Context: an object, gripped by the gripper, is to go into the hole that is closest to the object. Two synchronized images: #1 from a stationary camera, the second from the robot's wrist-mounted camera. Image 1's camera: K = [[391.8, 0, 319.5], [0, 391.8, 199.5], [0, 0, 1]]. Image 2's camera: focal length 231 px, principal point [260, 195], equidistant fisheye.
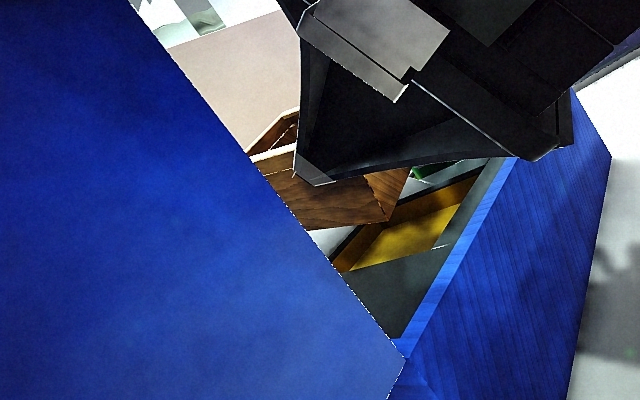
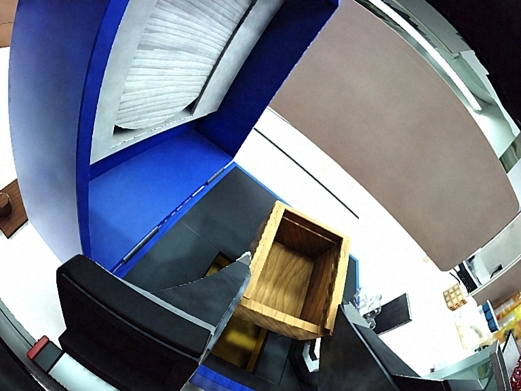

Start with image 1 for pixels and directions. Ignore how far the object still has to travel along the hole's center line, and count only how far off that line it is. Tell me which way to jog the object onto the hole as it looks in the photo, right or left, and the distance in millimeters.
Right, 7.1 millimeters
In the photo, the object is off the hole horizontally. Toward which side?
The left side
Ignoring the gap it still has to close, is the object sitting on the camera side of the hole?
No
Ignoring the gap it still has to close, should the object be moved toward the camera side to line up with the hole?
Yes
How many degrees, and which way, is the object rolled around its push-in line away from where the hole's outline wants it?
5.6° counterclockwise.
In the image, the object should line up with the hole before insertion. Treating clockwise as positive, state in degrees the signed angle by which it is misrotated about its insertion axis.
-5.6°
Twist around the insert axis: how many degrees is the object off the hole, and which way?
5.6°, counterclockwise
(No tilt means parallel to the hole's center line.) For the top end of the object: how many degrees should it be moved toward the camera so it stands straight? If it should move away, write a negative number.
-17.9°
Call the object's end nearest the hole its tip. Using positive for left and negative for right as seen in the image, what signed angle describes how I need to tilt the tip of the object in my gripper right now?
-5.2°
